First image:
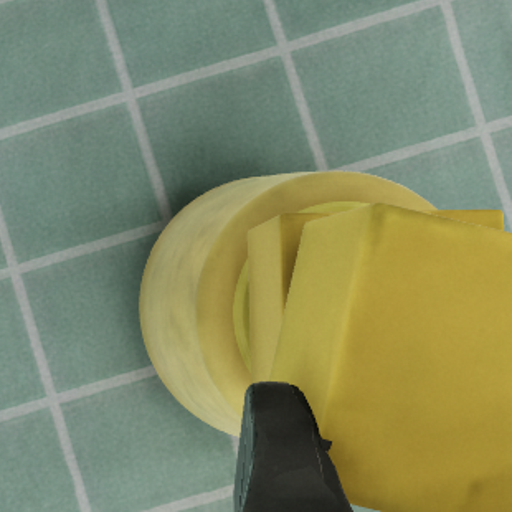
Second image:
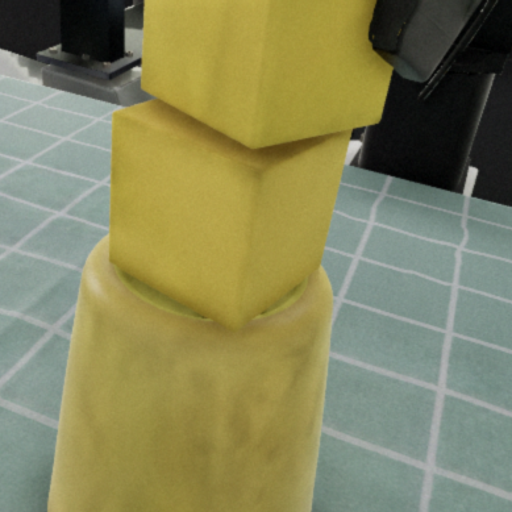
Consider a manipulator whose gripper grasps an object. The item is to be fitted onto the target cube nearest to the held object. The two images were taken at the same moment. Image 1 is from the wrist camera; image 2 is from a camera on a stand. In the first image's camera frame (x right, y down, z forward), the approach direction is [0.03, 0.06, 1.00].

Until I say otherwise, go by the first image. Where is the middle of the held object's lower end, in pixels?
(390, 355)
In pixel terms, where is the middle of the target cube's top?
(395, 320)
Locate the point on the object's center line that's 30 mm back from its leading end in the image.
(475, 378)
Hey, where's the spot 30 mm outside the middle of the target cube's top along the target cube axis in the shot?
(475, 327)
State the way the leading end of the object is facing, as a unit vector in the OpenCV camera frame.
[0.01, 0.04, 1.00]
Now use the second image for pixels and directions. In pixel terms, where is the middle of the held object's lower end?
(259, 107)
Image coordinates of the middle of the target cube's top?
(236, 118)
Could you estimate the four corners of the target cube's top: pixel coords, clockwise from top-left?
(108, 110), (218, 77), (355, 125), (261, 173)
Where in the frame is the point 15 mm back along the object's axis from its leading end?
(270, 29)
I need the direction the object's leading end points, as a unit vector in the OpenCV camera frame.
[-0.11, 0.85, 0.52]
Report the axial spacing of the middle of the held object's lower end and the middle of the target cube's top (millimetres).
2 mm
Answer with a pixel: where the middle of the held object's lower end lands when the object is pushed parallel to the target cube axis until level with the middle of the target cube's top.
(257, 114)
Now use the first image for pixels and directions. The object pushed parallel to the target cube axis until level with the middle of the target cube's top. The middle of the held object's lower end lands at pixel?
(387, 355)
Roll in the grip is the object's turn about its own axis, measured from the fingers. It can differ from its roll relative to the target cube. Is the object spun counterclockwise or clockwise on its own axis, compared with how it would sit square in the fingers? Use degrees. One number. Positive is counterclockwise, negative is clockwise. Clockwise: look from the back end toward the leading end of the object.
-12
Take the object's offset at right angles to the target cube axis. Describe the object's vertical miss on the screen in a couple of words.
Too far down
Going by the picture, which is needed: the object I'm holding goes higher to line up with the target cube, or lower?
higher
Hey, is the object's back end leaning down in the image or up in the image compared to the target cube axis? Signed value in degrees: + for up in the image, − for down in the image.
-1
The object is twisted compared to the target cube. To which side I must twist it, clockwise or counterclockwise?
Counterclockwise
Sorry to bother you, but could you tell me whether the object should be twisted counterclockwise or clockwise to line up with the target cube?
Counterclockwise
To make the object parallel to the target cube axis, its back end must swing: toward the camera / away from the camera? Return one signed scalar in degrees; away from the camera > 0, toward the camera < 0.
-1
